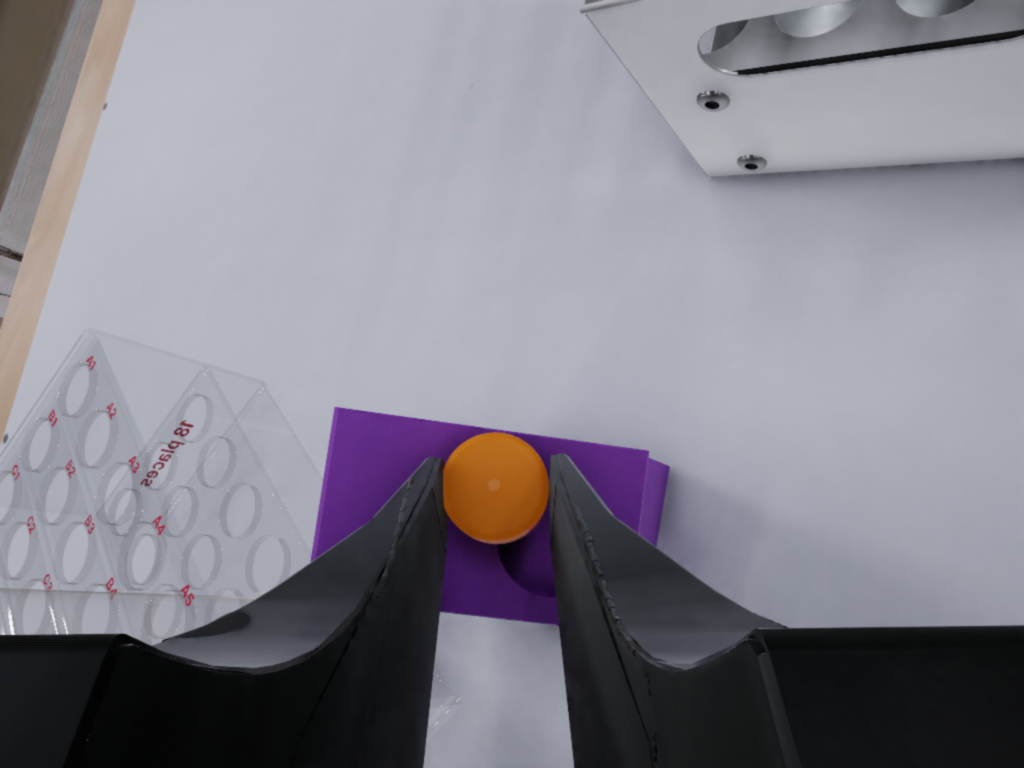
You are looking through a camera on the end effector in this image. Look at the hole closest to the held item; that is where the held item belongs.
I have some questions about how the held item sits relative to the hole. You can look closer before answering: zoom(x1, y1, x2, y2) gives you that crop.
zoom(330, 340, 750, 760)
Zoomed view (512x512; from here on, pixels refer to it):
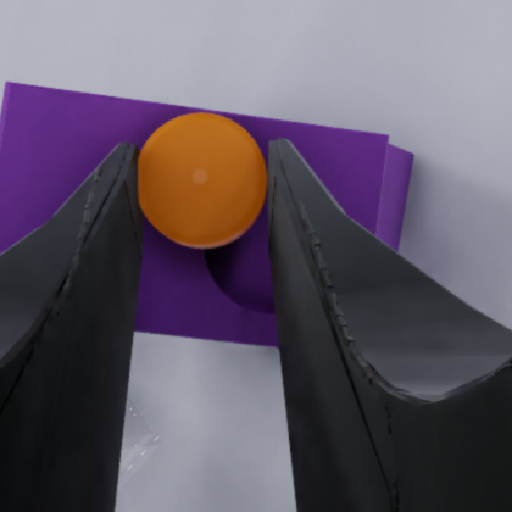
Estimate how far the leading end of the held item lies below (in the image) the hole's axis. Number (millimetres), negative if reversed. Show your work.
Leading end at [203, 184], hole at [272, 243]
Gap along the axis ≈ 3.1 mm
Pushed straight in, it lands at [202, 183]
Its miss has a component of 60.7 px toward the top of the picture
Scale that way ≈ 5.91 px/mm
Offset = 60.7 / 5.91 = 10.3 mm
Answer: -10.3
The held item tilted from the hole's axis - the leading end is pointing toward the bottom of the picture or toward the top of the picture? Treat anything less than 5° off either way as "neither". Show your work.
Leading end at [203, 184]
10 mm back along its center line: [200, 177]
If it were straight, that would be at [208, 189]
The difference has a component of 12.4 px toward the top of the picture
At about 6.44 px/mm, that's 12.4 / 6.44 = 1.9 mm
Its tail end leans asin(1.9 / 10) = 11° that way, so its leading end points toward the bottom of the picture
Answer: down
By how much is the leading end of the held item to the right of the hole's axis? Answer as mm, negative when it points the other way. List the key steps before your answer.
Leading end at [203, 184], hole at [272, 243]
Gap along the axis ≈ 3.1 mm
Pushed straight in, it lands at [202, 183]
Its miss has a component of 70.9 px to the left
Scale that way ≈ 5.82 px/mm
Offset = 70.9 / 5.82 = 12.2 mm
Answer: -12.2
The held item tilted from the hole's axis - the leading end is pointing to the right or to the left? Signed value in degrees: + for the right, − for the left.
+8
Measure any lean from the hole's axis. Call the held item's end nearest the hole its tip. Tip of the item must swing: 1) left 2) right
1
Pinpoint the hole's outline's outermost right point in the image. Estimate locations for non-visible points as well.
[341, 242]
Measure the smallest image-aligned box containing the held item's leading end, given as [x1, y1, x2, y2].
[140, 122, 266, 248]
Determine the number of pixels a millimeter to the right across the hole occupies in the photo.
5.8
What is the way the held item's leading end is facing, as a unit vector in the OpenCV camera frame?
[0.03, 0.25, 0.97]
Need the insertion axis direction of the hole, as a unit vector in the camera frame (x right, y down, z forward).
[-0.10, 0.06, 0.99]
